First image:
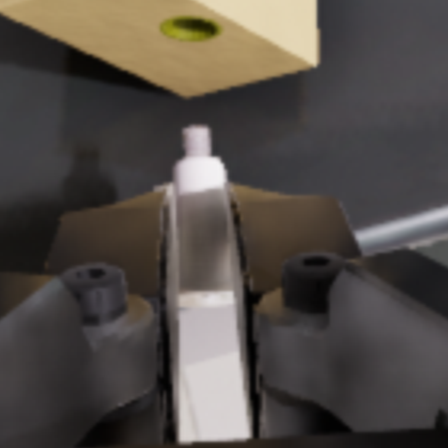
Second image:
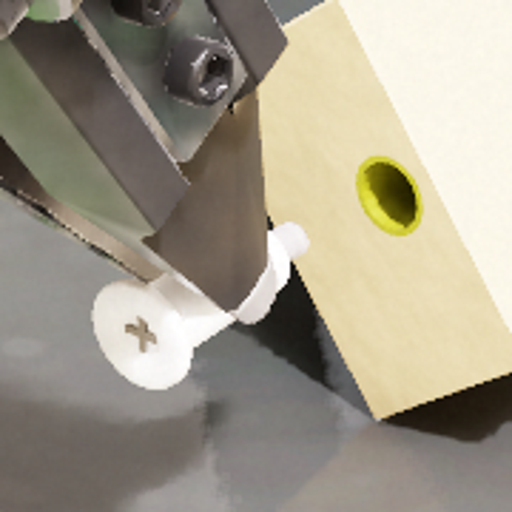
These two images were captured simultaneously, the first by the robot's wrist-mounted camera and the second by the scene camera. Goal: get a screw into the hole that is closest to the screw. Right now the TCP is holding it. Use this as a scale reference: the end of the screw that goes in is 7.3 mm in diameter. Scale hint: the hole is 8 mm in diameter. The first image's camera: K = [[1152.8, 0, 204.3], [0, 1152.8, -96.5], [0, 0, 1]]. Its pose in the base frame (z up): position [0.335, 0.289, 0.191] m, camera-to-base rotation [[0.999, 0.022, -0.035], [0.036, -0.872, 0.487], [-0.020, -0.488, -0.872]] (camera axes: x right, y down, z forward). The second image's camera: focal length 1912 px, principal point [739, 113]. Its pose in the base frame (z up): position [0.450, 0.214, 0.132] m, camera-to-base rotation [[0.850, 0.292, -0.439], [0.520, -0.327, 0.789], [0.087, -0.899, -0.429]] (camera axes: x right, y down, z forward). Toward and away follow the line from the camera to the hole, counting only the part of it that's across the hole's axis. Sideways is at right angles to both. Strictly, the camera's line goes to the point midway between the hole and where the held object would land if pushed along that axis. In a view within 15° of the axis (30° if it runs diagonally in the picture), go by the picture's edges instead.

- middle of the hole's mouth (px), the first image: [190, 29]
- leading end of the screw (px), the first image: [196, 128]
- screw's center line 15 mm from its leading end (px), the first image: [202, 235]
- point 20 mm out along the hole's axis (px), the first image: [184, 159]
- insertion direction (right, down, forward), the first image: [0.04, -0.87, 0.49]
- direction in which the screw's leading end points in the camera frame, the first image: [-0.06, -0.87, 0.49]
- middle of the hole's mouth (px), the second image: [389, 196]
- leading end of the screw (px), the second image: [295, 236]
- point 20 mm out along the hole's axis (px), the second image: [258, 266]
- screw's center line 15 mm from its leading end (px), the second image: [197, 299]
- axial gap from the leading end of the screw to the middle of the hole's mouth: 16.3 mm
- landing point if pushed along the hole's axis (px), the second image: [400, 180]
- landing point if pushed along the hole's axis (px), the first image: [200, 22]
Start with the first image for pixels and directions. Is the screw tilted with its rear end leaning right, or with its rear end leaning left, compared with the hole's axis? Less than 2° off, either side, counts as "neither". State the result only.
right
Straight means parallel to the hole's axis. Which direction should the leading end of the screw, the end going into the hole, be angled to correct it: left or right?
right
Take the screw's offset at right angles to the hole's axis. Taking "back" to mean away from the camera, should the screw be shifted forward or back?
back
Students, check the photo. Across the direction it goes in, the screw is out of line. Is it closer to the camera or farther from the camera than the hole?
Closer
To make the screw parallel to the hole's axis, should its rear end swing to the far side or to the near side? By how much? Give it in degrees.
far side, 0.4°
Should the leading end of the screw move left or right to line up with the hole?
left
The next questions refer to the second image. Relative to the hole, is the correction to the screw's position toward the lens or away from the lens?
Away from the lens
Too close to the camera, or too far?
Too close.
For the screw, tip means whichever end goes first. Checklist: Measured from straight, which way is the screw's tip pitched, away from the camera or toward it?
The tip is pitched 4.2° away from the camera.
